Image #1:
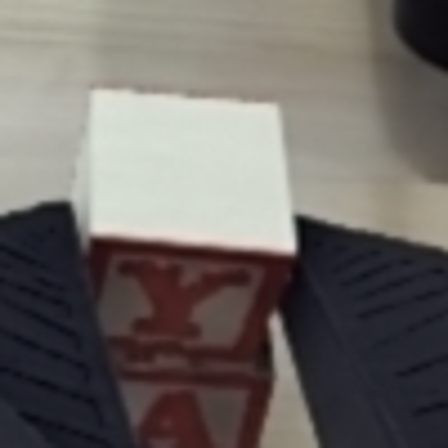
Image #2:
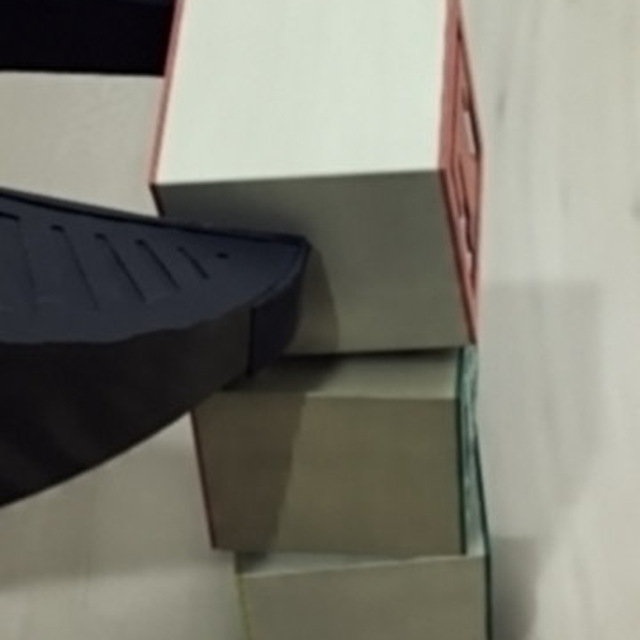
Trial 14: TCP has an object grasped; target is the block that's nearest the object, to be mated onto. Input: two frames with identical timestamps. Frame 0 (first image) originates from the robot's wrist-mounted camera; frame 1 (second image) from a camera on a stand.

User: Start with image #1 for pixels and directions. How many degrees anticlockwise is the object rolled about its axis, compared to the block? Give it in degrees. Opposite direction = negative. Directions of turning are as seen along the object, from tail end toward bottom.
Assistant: 1
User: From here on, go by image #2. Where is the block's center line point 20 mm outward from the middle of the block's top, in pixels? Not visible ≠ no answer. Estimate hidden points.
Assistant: x=324, y=168
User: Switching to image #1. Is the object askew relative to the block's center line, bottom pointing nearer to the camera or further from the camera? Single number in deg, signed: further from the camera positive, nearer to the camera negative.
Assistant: 5
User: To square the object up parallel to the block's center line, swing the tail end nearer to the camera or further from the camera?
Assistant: further
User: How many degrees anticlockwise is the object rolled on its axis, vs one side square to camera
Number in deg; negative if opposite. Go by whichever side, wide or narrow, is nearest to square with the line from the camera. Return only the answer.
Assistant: 15
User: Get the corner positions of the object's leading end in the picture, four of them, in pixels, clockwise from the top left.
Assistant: x=68, y=200, x=238, y=215, x=251, y=365, x=66, y=347
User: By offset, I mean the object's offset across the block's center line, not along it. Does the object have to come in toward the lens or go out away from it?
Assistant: in
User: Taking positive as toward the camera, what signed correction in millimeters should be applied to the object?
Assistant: +0.7 mm
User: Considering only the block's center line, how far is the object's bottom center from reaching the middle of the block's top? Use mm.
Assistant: 3.1 mm
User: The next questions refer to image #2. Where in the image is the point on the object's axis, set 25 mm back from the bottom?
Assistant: x=313, y=98
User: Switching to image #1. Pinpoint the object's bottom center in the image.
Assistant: x=155, y=278
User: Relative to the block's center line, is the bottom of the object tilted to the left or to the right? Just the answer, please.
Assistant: left
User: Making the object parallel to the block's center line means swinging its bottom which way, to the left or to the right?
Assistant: right
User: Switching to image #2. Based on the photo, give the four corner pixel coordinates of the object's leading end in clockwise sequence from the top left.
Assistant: x=230, y=162, x=484, y=149, x=477, y=347, x=204, y=359
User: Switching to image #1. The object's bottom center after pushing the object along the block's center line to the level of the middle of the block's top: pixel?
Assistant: x=153, y=291
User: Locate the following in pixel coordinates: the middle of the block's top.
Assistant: x=178, y=298
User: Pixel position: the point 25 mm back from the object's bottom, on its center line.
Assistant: x=183, y=182
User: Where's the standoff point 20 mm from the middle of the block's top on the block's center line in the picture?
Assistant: x=193, y=215
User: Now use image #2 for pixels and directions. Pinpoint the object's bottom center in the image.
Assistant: x=348, y=251
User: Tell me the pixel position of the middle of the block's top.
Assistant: x=335, y=295
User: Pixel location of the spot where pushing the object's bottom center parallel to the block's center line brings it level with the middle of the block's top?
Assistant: x=350, y=269
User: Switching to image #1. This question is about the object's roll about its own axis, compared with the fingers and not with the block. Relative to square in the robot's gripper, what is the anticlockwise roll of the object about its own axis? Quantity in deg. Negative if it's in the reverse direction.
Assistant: -4
